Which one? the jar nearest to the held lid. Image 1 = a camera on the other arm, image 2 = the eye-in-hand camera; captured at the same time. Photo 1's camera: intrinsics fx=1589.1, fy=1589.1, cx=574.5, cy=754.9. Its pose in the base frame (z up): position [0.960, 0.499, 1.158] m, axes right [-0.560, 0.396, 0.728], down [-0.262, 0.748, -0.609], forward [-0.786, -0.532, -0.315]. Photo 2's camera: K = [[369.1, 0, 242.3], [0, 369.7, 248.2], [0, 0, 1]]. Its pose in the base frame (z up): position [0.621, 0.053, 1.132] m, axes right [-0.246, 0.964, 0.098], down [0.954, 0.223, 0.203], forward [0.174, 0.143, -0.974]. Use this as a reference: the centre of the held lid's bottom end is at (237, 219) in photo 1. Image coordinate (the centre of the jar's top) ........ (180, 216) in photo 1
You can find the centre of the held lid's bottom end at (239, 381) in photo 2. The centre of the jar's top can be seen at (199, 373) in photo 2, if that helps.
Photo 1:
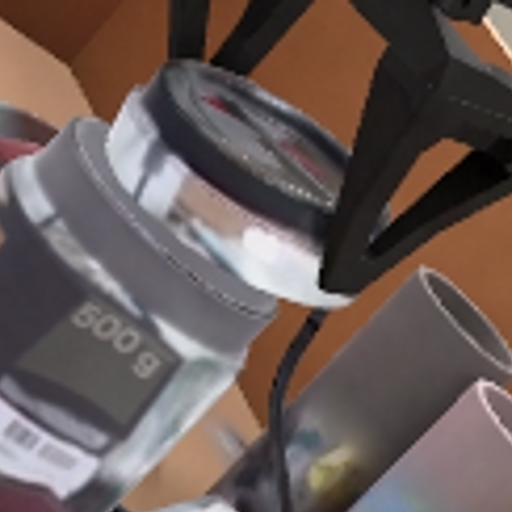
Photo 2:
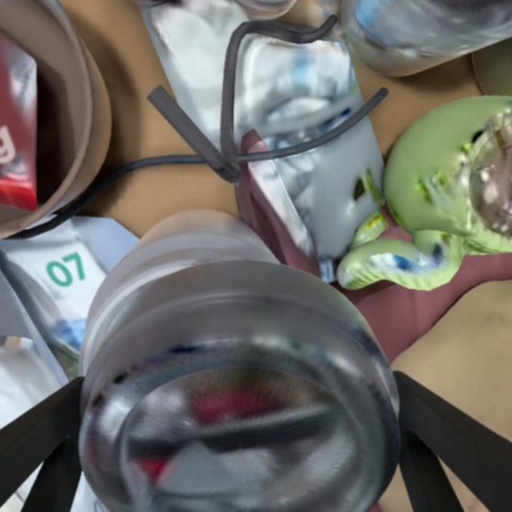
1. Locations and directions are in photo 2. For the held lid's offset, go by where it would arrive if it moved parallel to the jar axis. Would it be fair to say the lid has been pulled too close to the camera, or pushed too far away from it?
pulled
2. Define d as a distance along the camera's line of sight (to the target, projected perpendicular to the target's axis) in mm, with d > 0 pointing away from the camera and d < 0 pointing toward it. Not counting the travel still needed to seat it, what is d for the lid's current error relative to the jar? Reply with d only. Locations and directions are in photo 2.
-4.0
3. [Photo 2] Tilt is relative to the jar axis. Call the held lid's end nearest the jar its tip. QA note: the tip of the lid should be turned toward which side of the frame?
Left
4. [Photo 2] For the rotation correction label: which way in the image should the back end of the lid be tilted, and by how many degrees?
Right, 5°
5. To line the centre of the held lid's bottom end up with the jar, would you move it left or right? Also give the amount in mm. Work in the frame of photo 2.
left, 12.9 mm
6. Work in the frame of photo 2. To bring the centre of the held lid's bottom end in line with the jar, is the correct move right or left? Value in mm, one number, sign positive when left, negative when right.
12.9
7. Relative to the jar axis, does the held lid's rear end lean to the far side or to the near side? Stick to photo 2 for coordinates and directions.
far side
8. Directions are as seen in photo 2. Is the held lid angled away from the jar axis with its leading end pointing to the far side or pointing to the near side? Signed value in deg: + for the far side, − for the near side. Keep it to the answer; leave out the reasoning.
-12
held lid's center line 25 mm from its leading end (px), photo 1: (276, 149)
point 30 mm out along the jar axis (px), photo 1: (244, 145)
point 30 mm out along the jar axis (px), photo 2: (197, 434)
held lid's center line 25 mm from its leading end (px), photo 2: (240, 456)
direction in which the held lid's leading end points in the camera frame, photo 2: [-0.01, -0.41, 0.91]
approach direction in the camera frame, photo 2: [-0.10, -0.20, 0.97]
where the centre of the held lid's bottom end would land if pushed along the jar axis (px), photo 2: (236, 359)
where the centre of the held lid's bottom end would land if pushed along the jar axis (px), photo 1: (208, 250)
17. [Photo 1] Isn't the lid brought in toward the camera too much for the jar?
Yes
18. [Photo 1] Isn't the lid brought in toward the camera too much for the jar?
Yes
